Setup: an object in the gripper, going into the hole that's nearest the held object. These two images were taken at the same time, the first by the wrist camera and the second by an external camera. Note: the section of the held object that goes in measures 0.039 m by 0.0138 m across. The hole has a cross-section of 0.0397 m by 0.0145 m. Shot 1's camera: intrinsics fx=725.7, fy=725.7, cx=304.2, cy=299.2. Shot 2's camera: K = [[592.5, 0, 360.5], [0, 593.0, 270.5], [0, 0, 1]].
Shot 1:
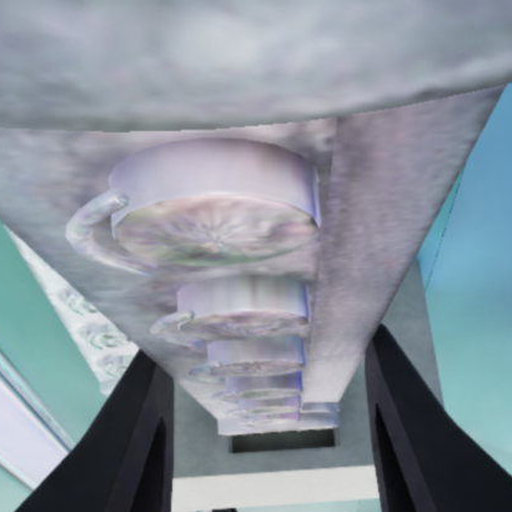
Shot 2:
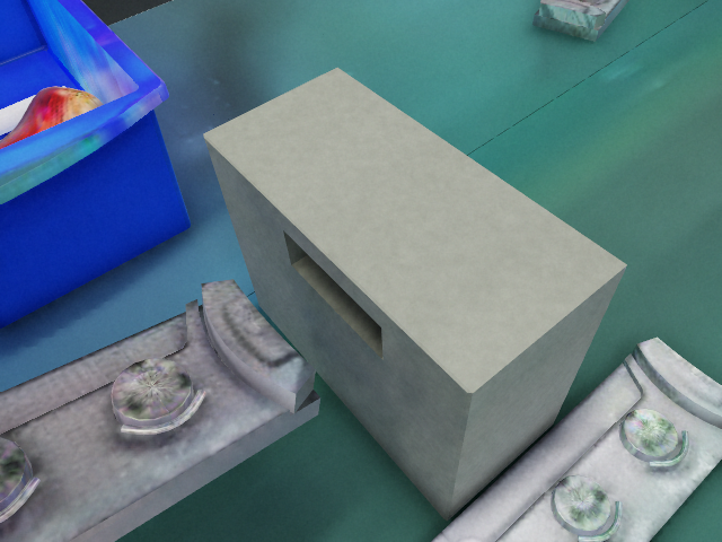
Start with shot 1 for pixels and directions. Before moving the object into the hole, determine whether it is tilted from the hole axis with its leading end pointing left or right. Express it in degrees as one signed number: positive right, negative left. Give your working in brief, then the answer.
Leading end at (278, 410)
50 mm back along its center line: (274, 391)
If it were straight, that would be at (276, 347)
The difference has a component of 2.8 px left
At about 3.72 px/mm, that's 2.8 / 3.72 = 0.8 mm
Its tail end leans asin(0.8 / 50) = 1° that way, so its leading end points right
So: 1

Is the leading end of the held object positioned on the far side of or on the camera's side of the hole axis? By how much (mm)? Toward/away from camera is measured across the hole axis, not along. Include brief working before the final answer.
Shot 1: leading end at (278, 410), hole at (283, 430)
Shot 2: leading end at (271, 340), hole at (331, 293)
Let g be the gap along the axis, d the offset away from shot 1's camera, and s the offset to the right in shot 1
s ≈ -1.7 mm
In shot 1 it looks 6.3 mm out along the axis: 0.32 g + 0.95 d + 0.01 s = 6.3
In shot 2 it looks 18.2 mm out along the axis: 0.95 g + 0.25 d + 0.15 s = 18.2
Solving: g = 19.4 mm, d = 0.1 mm
So: Far side, 0.1 mm

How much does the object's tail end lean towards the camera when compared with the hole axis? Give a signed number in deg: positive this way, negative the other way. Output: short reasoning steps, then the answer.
If it were straight, the object would be seen about 20° from end-on
It's seen about 6° from end-on
Its tail end leans 20 - 6 = 14° towards the camera, so its leading end points away from the camera
So: 14

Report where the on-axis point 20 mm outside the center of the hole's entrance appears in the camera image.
(283, 410)

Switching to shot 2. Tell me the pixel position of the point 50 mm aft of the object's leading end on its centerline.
(53, 452)

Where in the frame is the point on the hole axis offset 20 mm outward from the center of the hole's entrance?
(264, 337)

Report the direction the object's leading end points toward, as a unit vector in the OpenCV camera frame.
[0.75, -0.36, 0.55]

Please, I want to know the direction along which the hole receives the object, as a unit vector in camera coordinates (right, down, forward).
[0.78, -0.52, 0.36]

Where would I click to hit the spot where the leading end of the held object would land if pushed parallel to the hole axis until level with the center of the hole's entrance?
(335, 297)

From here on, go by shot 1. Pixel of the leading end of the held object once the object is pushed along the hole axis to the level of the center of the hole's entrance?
(278, 429)

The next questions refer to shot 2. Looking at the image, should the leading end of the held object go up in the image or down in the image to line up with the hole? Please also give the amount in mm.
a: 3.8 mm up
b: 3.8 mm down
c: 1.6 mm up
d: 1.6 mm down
c

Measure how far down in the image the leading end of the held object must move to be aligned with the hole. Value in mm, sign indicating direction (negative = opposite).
-1.6
